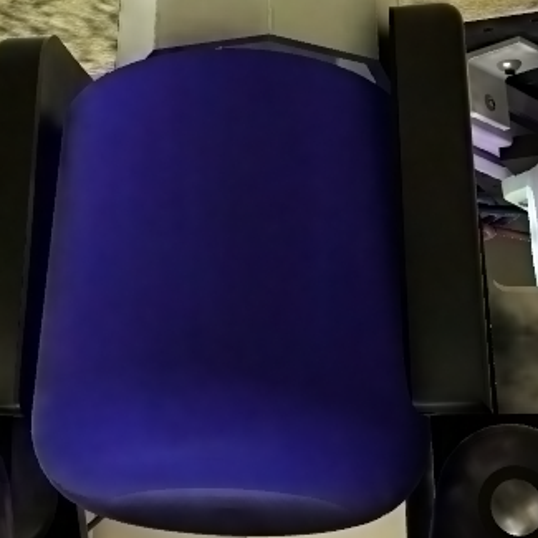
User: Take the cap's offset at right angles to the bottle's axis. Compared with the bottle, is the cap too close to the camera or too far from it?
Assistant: Too far
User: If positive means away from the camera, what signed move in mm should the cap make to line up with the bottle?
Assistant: -1.5 mm
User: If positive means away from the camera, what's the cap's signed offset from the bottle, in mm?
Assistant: +1.5 mm
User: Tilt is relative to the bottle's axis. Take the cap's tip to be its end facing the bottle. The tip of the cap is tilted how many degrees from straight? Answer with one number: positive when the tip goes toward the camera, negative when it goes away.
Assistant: -7°
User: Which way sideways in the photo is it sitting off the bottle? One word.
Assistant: left
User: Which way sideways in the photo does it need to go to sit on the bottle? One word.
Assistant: right
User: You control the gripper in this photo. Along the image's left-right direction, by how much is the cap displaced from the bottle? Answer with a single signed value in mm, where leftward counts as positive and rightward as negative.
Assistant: +2.2 mm
